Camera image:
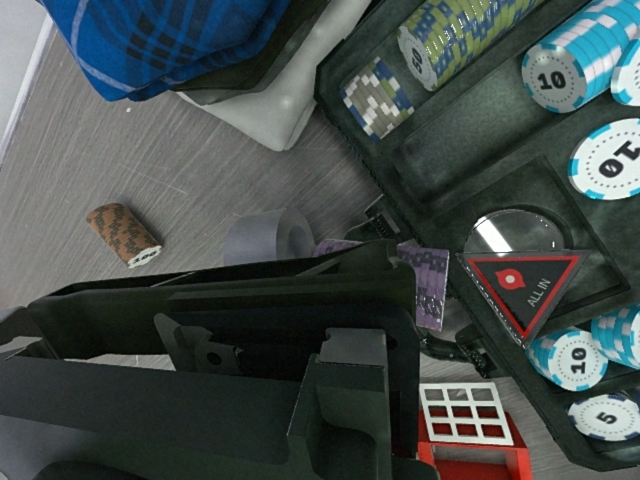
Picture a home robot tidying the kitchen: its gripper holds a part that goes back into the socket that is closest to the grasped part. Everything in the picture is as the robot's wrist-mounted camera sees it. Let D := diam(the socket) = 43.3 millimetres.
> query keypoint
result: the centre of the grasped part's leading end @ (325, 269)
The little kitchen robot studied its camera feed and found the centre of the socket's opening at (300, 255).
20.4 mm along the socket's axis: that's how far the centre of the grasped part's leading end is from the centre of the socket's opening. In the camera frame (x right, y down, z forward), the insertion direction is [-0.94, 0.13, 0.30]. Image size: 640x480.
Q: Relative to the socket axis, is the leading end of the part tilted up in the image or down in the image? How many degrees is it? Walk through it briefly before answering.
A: Leading end at (325, 269)
50 mm back along its center line: (409, 283)
If it were straight, that would be at (409, 261)
The difference has a component of 20.7 px down in the image
At about 1.86 px/mm, that's 20.7 / 1.86 = 11.1 mm
Its tail end leans asin(11.1 / 50) = 13° that way, so its leading end points up in the image
So: up, 13 degrees

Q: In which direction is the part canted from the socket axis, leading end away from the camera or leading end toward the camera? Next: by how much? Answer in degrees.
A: away, 12 degrees

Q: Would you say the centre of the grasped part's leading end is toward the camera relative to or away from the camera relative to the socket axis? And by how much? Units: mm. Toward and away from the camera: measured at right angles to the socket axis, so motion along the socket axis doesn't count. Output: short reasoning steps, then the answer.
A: Leading end at (325, 269), socket at (300, 255)
Gap along the axis ≈ 20.4 mm
Pushed straight in, it lands at (295, 272)
Its miss has a component of 6.7 px toward the camera
Scale that way ≈ 0.58 px/mm
Offset = 6.7 / 0.58 = 11.6 mm
So: toward, 11.6 mm
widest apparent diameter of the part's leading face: 63 px
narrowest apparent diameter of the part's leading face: 29 px
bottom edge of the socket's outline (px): (304, 286)
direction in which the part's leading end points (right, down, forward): [-0.86, -0.08, 0.50]
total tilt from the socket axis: 17 degrees
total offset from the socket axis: 15.9 mm
